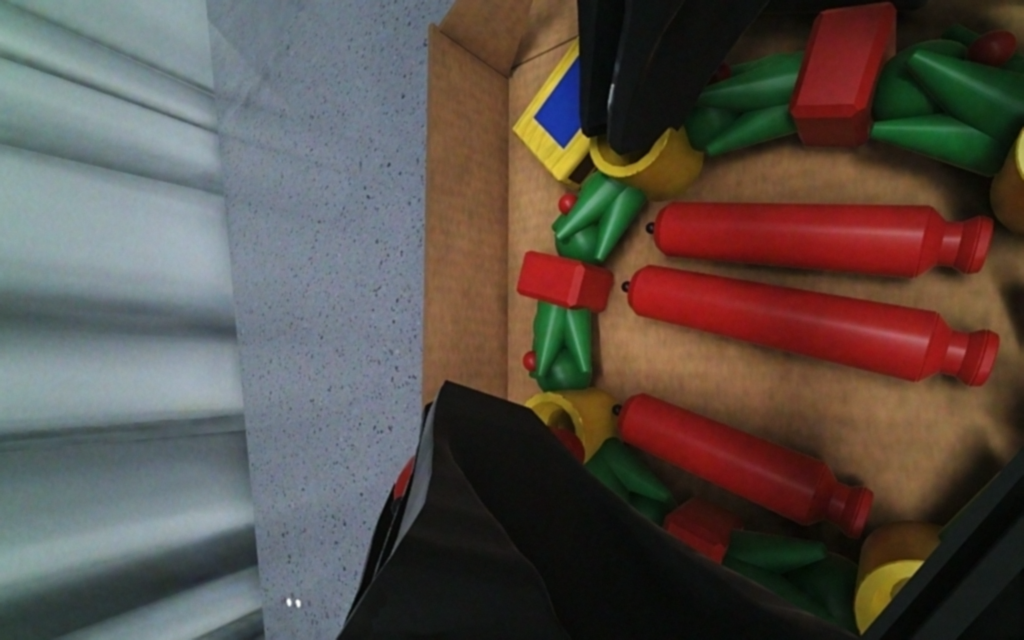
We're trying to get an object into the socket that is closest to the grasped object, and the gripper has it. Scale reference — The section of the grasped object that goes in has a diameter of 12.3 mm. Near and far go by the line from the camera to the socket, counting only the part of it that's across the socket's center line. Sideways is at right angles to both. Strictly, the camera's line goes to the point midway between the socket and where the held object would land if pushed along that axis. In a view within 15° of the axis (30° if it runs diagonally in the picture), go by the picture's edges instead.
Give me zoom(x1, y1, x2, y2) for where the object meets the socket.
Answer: zoom(500, 320, 740, 560)
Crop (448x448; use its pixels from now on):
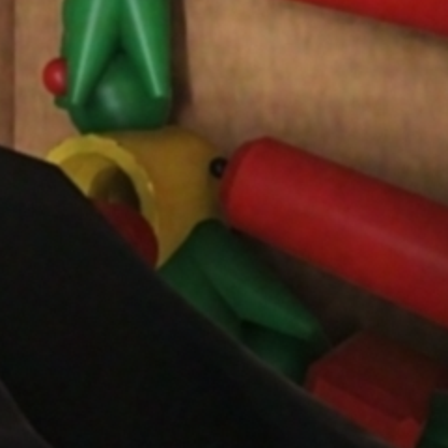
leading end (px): (123,245)
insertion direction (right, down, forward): [0.63, 0.06, 0.78]
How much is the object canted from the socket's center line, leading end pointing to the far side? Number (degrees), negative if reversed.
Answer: 4
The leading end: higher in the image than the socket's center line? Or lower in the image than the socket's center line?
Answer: lower
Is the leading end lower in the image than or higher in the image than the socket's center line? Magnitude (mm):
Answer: lower, 6 mm
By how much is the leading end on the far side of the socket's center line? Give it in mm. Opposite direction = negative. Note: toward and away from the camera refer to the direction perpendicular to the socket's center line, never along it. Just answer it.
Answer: -11
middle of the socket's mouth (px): (90,211)
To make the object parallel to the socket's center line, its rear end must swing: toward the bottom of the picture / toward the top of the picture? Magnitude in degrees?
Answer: up, 1°
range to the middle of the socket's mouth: 14.2 cm
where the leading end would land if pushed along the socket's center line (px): (157,236)
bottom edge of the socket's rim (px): (106,271)
